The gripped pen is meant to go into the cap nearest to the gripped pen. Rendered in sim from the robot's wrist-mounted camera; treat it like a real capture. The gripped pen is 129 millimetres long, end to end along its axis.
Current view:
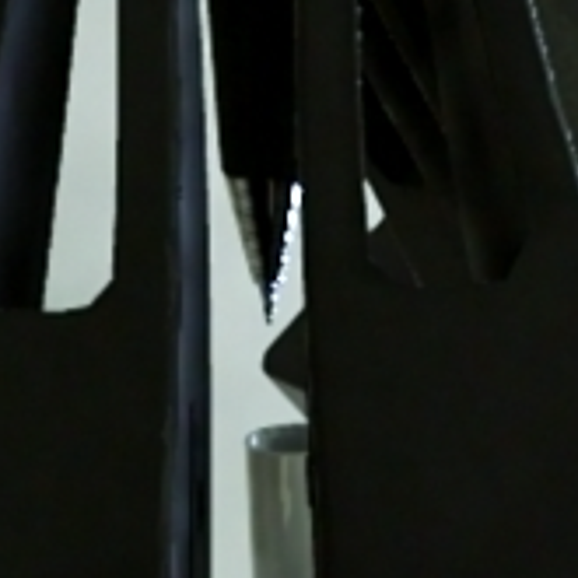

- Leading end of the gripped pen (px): (269, 325)
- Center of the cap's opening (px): (296, 438)
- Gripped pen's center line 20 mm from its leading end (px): (258, 69)
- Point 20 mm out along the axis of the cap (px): (287, 207)
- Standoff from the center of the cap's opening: 0.0122 m
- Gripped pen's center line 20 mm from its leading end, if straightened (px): (257, 63)
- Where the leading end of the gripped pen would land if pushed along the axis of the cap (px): (275, 472)

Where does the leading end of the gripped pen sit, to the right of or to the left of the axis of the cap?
Left

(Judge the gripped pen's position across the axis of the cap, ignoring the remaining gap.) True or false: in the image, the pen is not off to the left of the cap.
False

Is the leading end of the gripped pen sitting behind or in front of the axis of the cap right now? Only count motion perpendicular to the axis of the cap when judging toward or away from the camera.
In front

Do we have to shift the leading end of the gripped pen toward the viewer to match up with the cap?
No

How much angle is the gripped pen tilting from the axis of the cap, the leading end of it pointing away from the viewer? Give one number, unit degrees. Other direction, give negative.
9

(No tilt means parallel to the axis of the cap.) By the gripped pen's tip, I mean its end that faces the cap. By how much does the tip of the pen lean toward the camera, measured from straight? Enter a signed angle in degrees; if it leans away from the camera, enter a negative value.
-9°
